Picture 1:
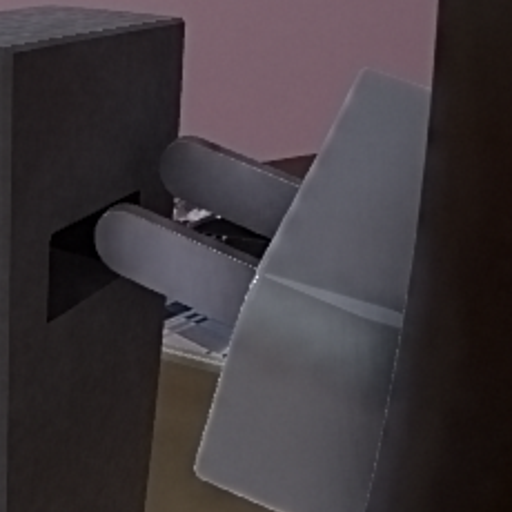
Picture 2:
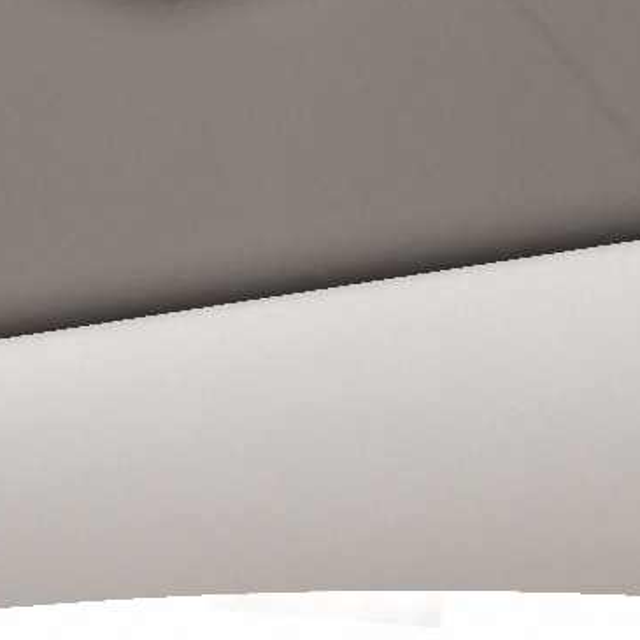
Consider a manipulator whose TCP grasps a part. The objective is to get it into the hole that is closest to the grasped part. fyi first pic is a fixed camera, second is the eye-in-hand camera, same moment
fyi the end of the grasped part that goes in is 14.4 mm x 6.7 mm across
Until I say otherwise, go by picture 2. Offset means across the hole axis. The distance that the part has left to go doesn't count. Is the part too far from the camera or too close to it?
Too close to the camera, by 6 mm.
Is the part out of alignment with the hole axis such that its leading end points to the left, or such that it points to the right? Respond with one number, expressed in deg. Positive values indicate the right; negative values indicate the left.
+7
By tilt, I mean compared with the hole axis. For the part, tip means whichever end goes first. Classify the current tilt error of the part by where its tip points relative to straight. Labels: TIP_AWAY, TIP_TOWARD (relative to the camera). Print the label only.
TIP_TOWARD
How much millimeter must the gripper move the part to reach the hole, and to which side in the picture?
1 mm to the right
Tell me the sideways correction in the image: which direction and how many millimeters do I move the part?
Right, 1 mm
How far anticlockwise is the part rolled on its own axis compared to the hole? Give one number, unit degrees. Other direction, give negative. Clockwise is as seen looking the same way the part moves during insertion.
+14
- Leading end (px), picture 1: x=129, y=191
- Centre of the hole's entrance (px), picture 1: x=96, y=252
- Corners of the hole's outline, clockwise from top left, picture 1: x=49, y=234, x=140, y=188, x=135, y=267, x=46, y=324
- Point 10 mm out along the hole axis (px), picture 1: x=201, y=278
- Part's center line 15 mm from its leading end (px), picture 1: x=294, y=252
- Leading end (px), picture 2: x=299, y=608
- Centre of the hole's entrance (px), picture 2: x=327, y=577
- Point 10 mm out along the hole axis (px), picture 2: x=340, y=441
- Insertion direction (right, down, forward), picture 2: [-0.06, 0.89, 0.44]
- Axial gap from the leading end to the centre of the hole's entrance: 2 mm
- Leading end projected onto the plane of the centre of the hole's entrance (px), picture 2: x=296, y=635
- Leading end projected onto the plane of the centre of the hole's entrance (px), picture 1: x=109, y=186
